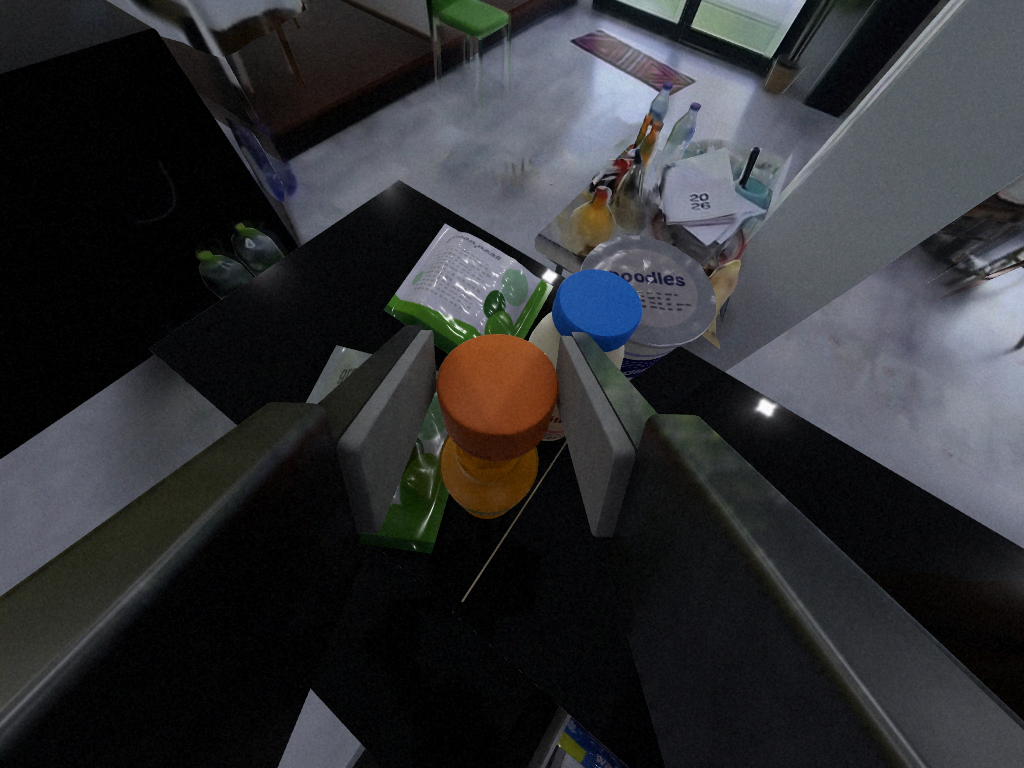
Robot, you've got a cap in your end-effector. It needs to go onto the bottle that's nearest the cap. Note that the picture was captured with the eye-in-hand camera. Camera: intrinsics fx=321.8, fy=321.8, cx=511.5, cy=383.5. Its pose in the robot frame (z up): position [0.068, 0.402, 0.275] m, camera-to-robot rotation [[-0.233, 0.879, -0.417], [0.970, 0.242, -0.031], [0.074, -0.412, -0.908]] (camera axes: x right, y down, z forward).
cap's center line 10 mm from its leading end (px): (497, 393)
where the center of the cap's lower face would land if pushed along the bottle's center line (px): (494, 433)
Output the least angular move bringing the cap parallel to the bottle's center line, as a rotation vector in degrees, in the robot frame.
[-3, 7, 0]
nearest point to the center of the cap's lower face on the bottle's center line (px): (491, 416)
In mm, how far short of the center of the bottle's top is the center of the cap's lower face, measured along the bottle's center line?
Can't tell exactly from nearly end-on: about 21 to 34 mm. A look from the side would settle it.
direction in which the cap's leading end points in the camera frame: [-0.06, 0.53, 0.84]
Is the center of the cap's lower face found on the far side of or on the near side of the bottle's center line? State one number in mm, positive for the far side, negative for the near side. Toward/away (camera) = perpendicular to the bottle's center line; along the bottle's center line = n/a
+2
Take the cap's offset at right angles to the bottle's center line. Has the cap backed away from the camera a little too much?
Yes
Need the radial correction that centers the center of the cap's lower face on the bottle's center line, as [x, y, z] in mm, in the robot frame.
[2.3, -1.1, 0.0]
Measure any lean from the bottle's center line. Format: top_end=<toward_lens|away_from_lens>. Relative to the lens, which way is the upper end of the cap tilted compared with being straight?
top_end=away_from_lens
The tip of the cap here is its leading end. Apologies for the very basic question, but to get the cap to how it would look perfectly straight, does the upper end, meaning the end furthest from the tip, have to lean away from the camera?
No
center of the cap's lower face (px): (497, 410)
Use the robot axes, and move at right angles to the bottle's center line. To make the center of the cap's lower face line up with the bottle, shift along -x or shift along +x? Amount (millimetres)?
2 mm +x
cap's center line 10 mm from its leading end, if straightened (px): (498, 397)
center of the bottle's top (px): (490, 438)
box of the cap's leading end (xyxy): [443, 366, 550, 462]
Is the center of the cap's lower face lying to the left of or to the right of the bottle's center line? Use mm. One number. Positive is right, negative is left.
+2
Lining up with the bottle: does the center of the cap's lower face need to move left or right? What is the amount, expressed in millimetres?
2 mm left
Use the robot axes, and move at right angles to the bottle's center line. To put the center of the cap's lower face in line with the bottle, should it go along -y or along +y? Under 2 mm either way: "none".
none
